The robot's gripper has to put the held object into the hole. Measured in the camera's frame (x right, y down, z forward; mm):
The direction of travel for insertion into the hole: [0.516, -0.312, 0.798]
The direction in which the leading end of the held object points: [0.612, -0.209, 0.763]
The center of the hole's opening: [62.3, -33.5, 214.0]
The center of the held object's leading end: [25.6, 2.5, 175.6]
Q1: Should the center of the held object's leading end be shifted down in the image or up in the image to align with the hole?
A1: Up
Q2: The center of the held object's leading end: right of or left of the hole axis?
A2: Left
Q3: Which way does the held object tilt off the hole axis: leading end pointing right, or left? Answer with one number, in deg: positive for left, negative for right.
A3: -7
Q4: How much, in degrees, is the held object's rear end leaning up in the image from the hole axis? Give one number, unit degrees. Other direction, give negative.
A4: +5
